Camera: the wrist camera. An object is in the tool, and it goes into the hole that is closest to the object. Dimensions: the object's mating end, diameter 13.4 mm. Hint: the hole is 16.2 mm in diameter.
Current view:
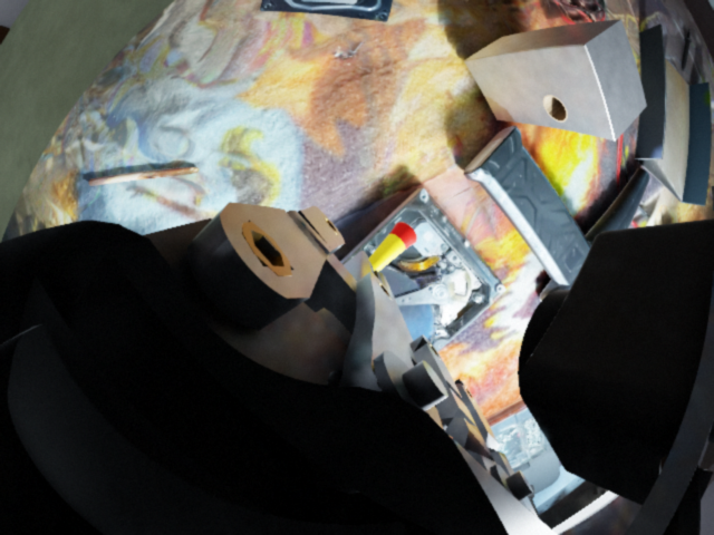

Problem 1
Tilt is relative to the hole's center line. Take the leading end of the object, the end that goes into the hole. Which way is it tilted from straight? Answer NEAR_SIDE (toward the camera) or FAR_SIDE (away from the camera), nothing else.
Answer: FAR_SIDE
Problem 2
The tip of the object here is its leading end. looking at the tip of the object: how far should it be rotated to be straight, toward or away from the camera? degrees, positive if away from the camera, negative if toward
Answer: -26°
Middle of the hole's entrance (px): [555, 108]
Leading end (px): [408, 230]
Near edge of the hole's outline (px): [561, 103]
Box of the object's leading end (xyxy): [397, 220, 418, 241]
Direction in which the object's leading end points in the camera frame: [0.68, -0.66, 0.31]
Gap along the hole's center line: 116.3 mm
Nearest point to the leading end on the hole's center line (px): [407, 230]
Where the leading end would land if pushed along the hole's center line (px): [555, 109]
